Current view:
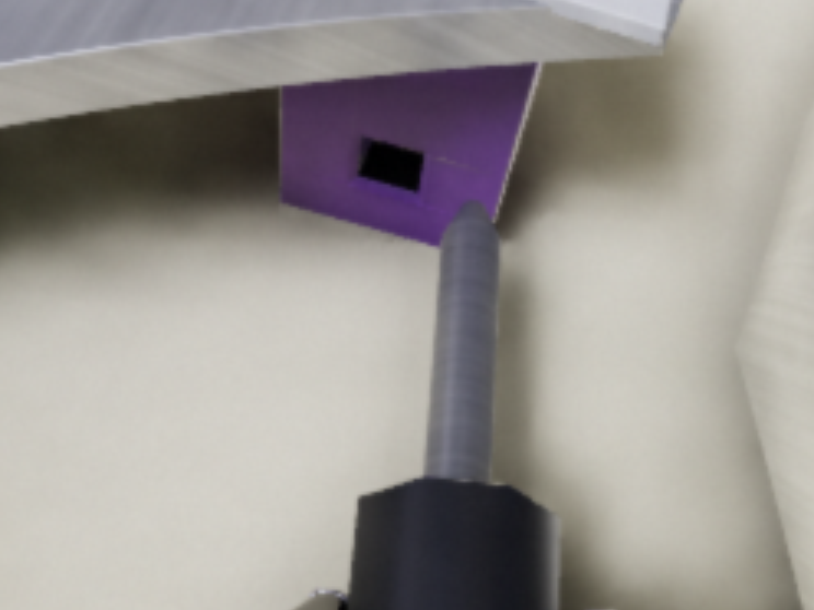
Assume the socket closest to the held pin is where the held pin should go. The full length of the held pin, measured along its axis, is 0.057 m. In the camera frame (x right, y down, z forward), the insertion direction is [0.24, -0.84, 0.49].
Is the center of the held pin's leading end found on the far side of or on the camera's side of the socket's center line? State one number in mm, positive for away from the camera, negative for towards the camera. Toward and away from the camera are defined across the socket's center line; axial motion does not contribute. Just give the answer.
-7.2
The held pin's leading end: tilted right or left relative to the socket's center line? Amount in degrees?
left, 11 degrees
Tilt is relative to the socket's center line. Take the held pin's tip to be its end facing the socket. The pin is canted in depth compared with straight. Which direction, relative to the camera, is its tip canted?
Away from the camera
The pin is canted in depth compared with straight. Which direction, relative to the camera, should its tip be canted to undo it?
Toward the camera
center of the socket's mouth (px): (388, 168)
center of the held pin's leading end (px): (473, 205)
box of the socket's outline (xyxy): [356, 138, 422, 197]
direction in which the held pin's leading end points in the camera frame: [0.04, -0.86, 0.51]
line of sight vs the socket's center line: 51 degrees
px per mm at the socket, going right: 10.5
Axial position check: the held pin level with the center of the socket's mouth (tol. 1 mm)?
no
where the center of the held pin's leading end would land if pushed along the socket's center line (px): (491, 152)
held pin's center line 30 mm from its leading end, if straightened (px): (370, 519)
